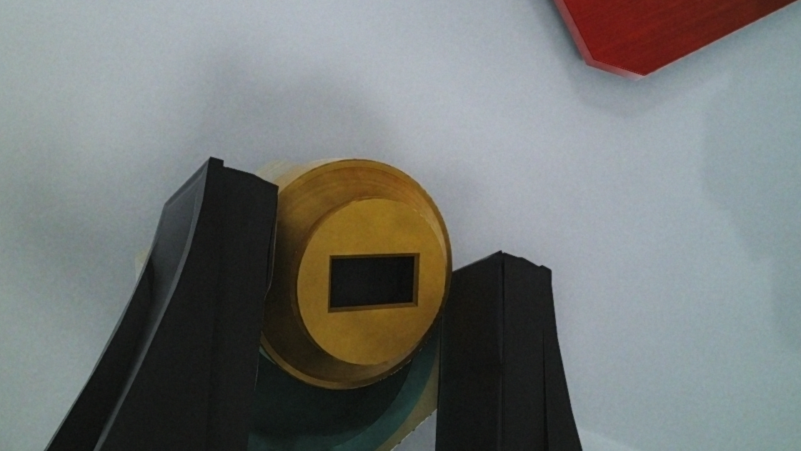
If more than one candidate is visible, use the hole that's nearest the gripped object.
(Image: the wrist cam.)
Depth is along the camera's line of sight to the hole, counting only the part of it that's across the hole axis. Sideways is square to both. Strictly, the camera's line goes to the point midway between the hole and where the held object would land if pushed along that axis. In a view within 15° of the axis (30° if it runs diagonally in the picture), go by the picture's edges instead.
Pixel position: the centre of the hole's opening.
(319, 343)
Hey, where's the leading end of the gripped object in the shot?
(335, 267)
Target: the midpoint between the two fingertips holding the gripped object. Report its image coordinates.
(369, 237)
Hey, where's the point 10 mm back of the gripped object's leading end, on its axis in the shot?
(357, 275)
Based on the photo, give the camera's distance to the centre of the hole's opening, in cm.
15.5 cm
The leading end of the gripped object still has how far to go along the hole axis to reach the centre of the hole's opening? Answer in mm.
2 mm
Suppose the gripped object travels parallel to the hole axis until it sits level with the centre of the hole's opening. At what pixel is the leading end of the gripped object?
(331, 265)
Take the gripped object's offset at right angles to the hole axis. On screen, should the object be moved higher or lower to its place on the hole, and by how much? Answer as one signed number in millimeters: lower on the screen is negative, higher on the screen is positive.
-14 mm
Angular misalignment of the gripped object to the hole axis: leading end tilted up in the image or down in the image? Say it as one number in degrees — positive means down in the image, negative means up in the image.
2
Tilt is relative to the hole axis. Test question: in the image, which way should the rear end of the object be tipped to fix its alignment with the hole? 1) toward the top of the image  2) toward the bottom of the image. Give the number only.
2
